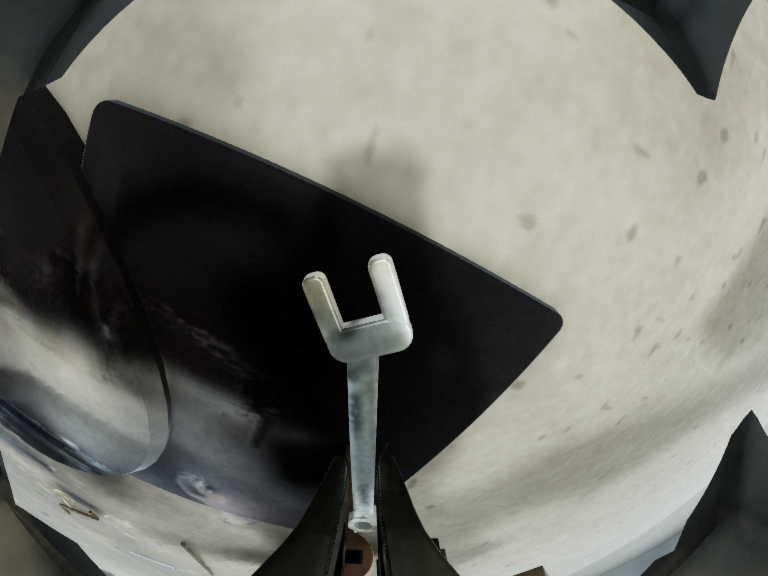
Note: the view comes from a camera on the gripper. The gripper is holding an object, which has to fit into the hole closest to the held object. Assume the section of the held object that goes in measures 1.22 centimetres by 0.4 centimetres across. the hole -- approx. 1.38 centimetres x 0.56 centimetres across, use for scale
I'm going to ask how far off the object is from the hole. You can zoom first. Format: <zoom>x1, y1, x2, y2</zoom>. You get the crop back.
<zoom>280, 436, 420, 576</zoom>
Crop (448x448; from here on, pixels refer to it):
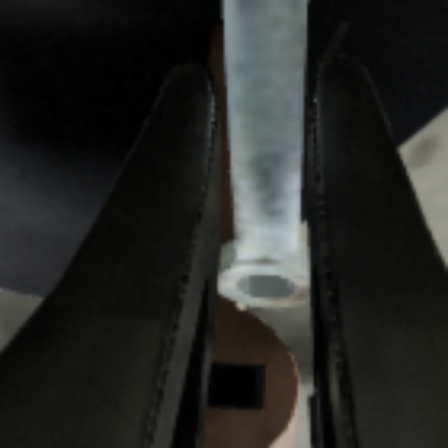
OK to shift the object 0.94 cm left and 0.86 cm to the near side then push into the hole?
Not yet. Tilt the object's rear end 6° to the near side, pivoting on its leading end. Then make that move, and push it straight in.
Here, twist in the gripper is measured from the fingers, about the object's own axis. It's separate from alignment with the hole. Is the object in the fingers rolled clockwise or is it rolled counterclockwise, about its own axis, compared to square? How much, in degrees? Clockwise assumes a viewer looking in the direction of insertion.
clockwise, 1°
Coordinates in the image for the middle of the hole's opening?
(200, 384)
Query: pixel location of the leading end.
(268, 294)
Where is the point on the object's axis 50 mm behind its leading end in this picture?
(264, 59)
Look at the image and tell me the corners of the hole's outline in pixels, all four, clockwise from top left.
(147, 360), (256, 368), (254, 406), (143, 398)
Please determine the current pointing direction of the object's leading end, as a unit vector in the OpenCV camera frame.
[-0.03, 0.91, 0.40]
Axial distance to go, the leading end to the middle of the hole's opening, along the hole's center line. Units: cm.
1.13 cm
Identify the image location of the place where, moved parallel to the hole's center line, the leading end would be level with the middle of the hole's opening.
(268, 321)
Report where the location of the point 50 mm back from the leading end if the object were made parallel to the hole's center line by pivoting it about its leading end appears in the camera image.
(269, 107)
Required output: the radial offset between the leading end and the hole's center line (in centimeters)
1.28 cm
